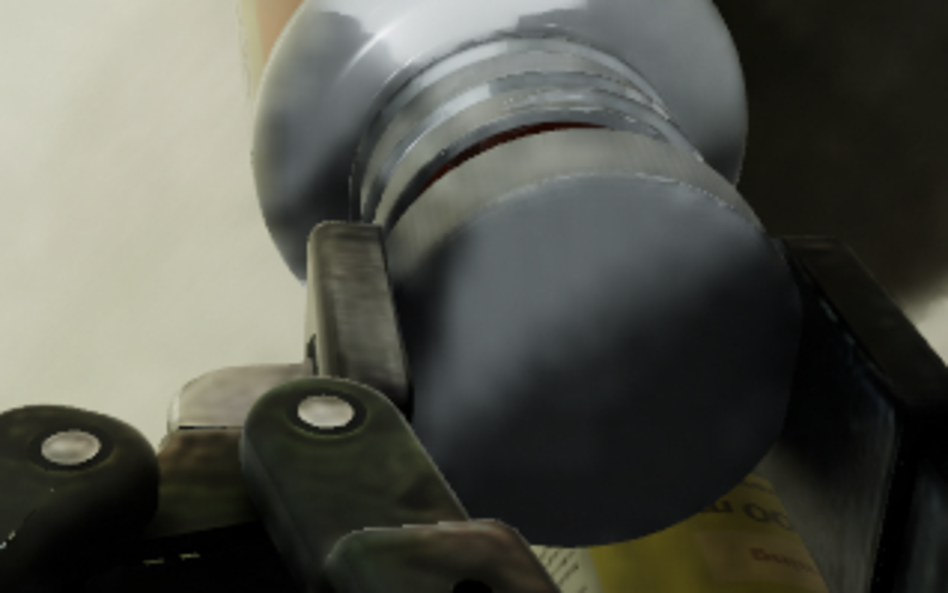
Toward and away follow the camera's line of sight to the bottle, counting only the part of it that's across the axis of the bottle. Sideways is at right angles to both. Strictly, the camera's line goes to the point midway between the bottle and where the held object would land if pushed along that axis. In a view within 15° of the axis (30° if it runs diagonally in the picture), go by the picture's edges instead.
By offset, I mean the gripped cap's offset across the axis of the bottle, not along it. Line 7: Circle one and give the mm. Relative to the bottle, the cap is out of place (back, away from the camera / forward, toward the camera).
Back, away from the camera, 1.7 mm

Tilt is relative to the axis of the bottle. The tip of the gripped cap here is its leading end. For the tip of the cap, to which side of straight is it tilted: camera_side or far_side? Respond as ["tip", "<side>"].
["tip", "far_side"]

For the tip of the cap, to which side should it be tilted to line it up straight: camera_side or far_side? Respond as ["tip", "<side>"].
["tip", "camera_side"]
